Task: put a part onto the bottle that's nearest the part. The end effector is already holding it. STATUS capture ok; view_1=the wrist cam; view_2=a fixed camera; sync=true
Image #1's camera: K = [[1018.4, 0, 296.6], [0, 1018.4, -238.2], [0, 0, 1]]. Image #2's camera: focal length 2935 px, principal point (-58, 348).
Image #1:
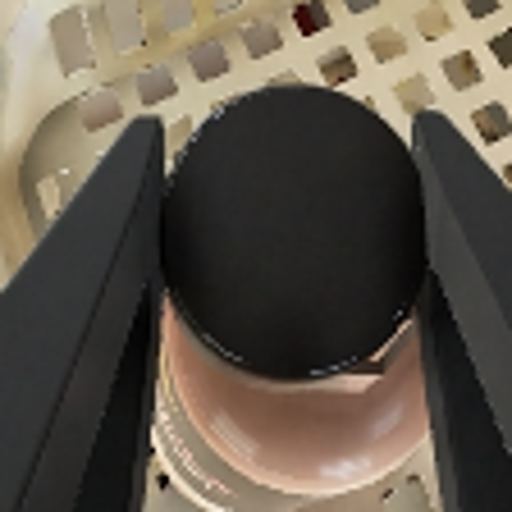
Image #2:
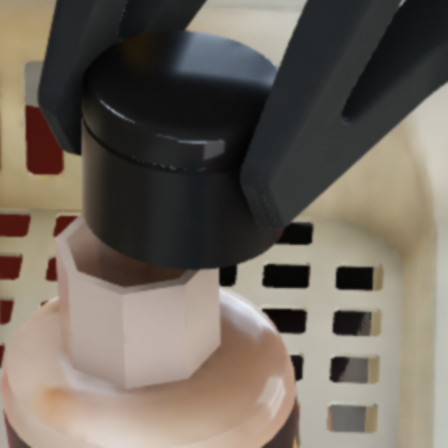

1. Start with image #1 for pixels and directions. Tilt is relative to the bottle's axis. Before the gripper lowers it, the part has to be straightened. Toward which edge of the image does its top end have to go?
Right

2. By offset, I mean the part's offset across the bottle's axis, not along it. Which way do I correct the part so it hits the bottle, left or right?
right

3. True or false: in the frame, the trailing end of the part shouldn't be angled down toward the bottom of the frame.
True
